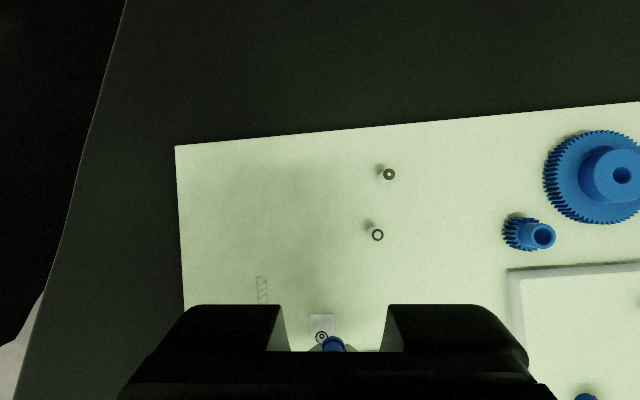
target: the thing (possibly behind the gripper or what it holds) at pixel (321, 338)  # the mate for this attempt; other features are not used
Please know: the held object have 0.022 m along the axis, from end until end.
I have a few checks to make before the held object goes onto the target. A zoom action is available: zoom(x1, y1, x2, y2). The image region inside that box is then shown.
zoom(290, 290, 390, 390)
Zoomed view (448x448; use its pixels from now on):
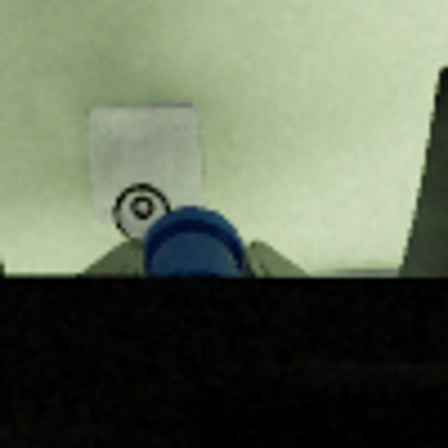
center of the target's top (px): (142, 215)
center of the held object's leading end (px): (192, 261)
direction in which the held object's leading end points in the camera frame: [0.04, 0.06, 1.00]
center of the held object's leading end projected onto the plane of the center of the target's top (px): (192, 212)
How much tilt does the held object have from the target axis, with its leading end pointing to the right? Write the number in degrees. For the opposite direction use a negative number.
0
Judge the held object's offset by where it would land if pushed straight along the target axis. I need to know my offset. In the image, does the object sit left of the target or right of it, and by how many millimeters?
Right of it, 7.2 mm
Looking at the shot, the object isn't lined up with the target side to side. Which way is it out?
Right
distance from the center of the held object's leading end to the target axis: 7.3 mm
